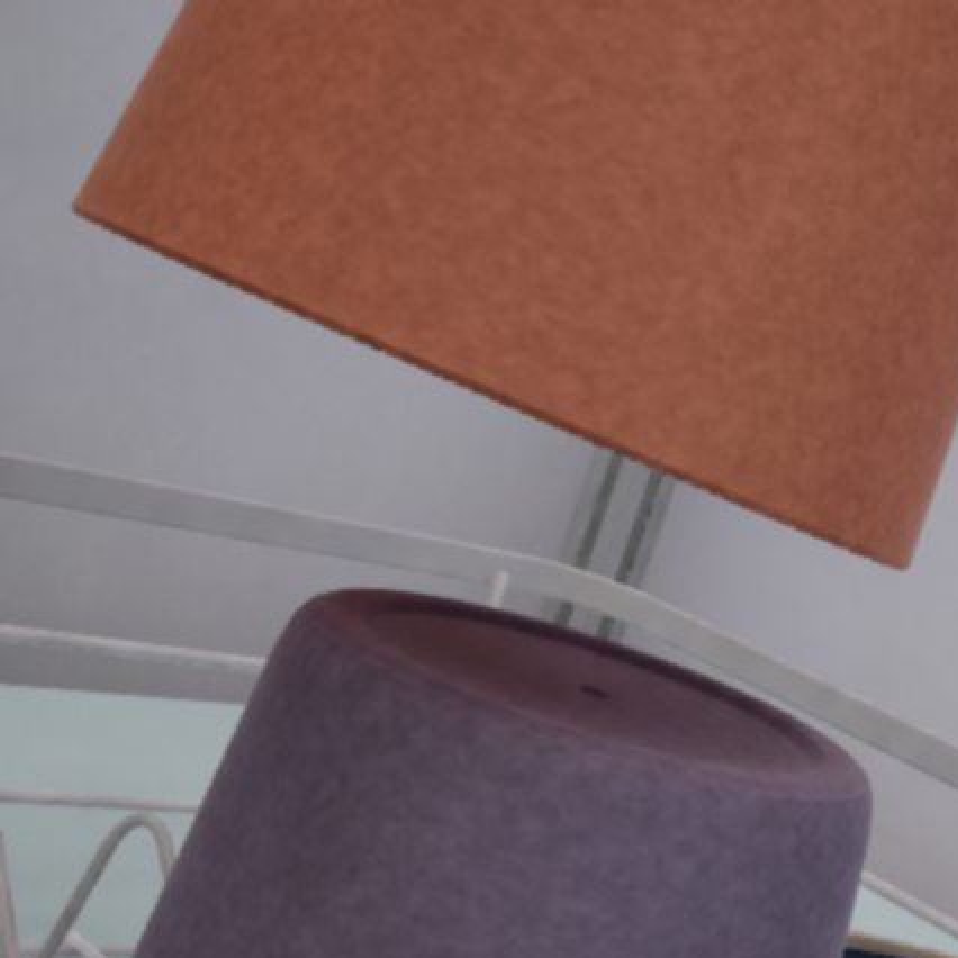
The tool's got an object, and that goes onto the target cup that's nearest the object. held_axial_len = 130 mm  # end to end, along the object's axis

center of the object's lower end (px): (503, 398)
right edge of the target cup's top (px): (875, 769)
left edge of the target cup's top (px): (307, 590)
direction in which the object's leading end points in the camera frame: [-0.40, 0.92, -0.02]
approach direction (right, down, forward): [-0.32, 0.94, 0.05]
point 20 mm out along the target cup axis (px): (660, 493)
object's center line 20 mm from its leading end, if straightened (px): (567, 206)
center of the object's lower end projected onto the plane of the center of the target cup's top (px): (427, 625)

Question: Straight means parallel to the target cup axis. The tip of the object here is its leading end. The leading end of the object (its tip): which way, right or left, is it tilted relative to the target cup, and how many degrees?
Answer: Left, 5°

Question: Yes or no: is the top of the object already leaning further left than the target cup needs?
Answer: no

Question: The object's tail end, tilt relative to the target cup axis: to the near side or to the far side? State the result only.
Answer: far side

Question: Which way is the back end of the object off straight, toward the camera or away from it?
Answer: Away from the camera, by 3°.
